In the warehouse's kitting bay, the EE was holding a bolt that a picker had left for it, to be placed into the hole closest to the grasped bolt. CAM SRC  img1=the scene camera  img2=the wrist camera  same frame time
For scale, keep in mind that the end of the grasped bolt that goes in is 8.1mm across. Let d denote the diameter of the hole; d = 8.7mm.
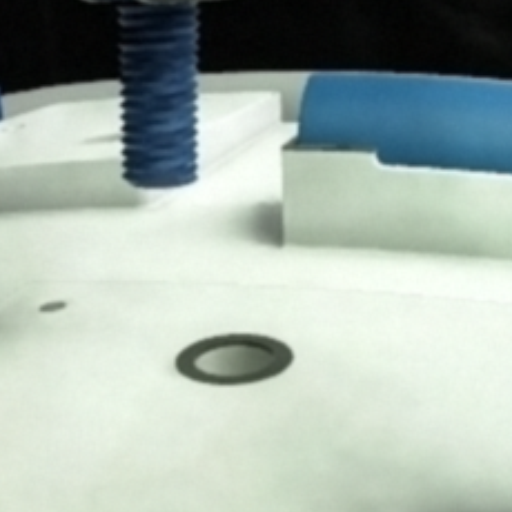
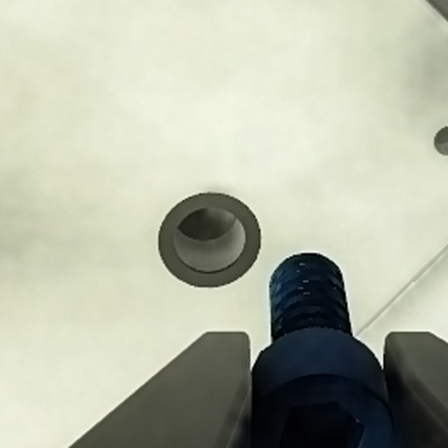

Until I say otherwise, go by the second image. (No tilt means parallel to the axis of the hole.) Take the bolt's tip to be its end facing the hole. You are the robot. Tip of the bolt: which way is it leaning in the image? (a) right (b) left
a
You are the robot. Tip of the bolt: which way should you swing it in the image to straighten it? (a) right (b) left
b
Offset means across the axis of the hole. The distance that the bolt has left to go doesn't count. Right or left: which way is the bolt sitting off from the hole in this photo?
right
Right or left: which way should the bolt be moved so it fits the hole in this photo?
left
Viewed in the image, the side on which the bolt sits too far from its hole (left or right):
Right
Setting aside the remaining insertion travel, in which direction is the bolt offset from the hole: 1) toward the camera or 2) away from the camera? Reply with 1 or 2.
1
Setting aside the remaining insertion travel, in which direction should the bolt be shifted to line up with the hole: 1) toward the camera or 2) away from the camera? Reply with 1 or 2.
2
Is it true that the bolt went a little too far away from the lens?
No
